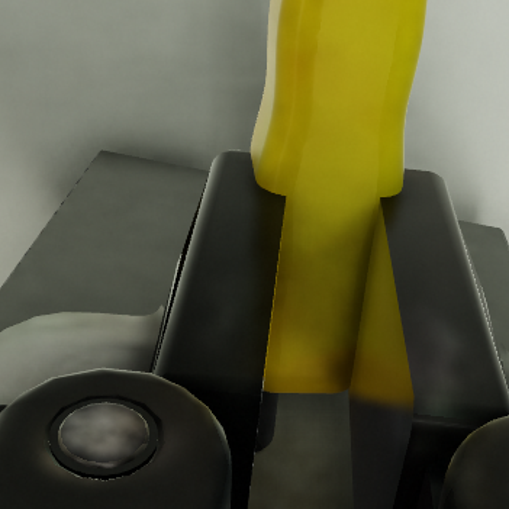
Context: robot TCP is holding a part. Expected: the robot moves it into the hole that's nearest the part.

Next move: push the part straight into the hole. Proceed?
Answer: No. Tilt the part's back end 4° right, pivoting on its leading end. Turn it 10° clockwise, as seen from its back end. Shift the part 9.1 mm left. Then slide it straight in.
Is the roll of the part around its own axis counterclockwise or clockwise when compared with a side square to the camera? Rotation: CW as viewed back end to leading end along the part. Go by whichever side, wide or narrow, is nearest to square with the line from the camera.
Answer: counterclockwise
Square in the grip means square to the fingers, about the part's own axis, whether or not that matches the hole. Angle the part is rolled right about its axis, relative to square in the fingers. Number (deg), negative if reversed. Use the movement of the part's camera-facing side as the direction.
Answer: 9
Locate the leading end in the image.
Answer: x=296, y=369
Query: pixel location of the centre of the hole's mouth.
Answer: x=202, y=395
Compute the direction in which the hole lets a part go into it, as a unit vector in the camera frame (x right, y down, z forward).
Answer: [-0.18, 0.86, 0.47]
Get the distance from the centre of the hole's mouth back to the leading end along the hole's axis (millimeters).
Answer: 5.0 mm
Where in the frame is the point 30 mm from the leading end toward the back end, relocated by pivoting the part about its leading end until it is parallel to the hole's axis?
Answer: x=362, y=89
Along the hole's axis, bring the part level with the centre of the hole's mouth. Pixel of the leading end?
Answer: x=287, y=407
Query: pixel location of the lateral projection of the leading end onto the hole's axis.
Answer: x=208, y=356
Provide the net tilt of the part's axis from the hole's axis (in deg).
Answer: 4°
